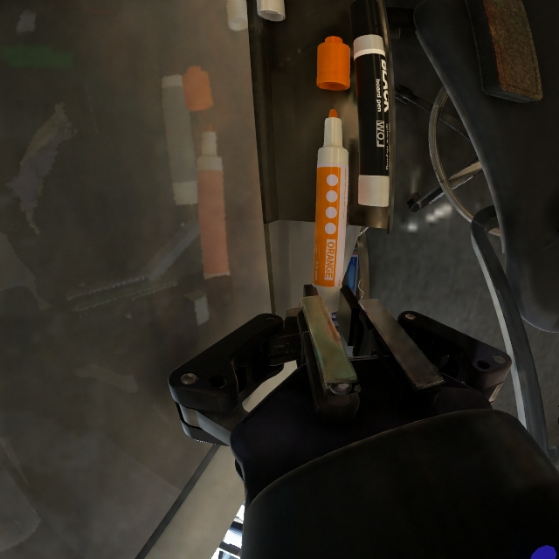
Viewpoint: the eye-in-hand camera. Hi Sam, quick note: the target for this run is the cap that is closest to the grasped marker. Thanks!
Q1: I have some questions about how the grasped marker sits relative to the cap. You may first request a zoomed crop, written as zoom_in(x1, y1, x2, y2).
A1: zoom_in(260, 60, 380, 180)
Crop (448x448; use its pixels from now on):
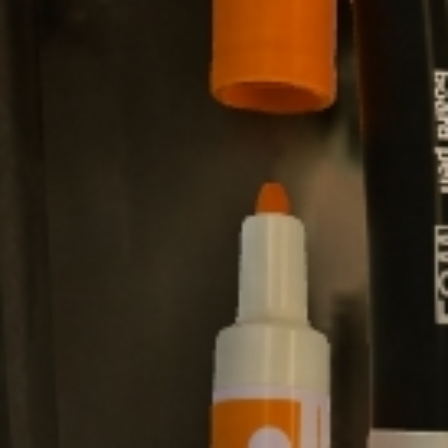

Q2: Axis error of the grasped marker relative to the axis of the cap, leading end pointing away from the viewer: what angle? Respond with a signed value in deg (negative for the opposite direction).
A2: 10

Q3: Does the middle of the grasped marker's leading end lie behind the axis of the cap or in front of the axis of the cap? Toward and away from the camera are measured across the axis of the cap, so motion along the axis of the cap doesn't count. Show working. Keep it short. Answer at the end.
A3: Leading end at (273,184), cap at (272,97)
Gap along the axis ≈ 12.4 mm
Pushed straight in, it lands at (275,110)
Its miss has a component of 12.1 px away from the viewer
Scale that way ≈ 1.72 px/mm
Offset = 12.1 / 1.72 = 7.0 mm
Final answer: Behind

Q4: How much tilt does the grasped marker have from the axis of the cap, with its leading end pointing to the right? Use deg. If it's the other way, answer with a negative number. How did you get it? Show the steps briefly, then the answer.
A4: Leading end at (273,184)
30 mm back along its center line: (271,369)
If it were straight, that would be at (264,372)
The difference has a component of 7.0 px to the right
At about 6.67 px/mm, that's 7.0 / 6.67 = 1.0 mm
Its tail end leans asin(1.0 / 30) = 2° that way, so its leading end points to the left
Final answer: -2
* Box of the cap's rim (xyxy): [224, 84, 320, 110]
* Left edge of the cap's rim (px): (223,95)
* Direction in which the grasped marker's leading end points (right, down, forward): [0.03, -0.97, -0.24]
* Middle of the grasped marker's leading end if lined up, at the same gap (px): (270,175)
